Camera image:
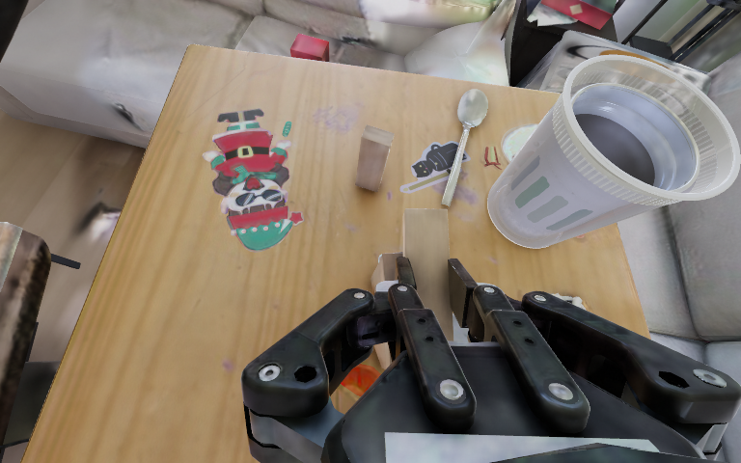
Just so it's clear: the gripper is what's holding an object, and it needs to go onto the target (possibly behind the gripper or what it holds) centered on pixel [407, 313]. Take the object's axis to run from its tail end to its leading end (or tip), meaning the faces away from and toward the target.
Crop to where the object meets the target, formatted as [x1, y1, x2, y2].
[250, 163, 550, 463]
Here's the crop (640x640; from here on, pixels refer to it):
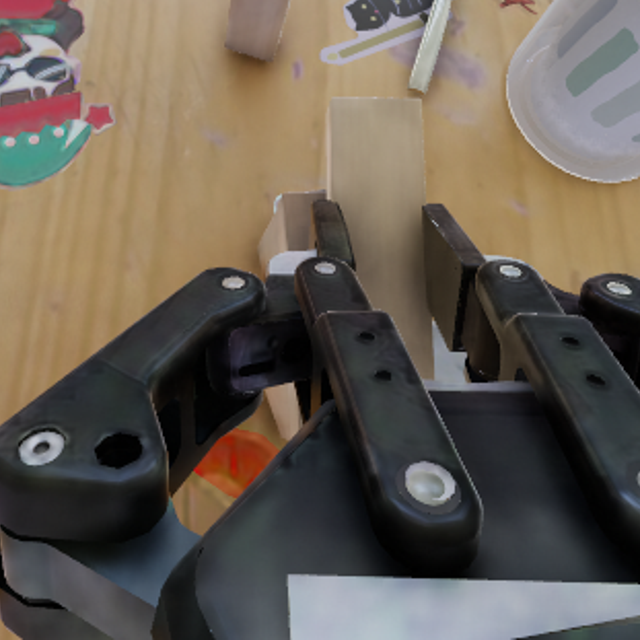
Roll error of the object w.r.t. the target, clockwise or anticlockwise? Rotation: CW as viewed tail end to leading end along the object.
Clockwise
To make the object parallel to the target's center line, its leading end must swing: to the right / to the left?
Left
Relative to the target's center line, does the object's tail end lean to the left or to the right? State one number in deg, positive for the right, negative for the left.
-7.3
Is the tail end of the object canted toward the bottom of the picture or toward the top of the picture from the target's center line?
Down
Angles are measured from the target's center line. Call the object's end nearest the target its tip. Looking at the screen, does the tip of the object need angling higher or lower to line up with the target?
Lower
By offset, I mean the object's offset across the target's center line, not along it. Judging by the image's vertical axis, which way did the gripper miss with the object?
Up
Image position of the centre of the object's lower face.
(371, 242)
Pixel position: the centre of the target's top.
(335, 321)
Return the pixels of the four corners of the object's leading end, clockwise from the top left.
(325, 112), (409, 114), (421, 387), (327, 384)
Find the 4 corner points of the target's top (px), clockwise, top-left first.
(281, 190), (364, 189), (397, 471), (300, 477)
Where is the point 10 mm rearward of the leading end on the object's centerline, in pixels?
(377, 237)
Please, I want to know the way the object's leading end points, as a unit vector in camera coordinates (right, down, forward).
[0.01, 0.26, 0.96]
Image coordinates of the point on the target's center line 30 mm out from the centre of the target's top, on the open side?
(364, 306)
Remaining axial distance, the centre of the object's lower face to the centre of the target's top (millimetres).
Unclear from nearly end-on: roughly 0 to 14 mm. A look from the side would settle it.
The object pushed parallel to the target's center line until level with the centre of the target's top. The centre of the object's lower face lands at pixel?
(363, 248)
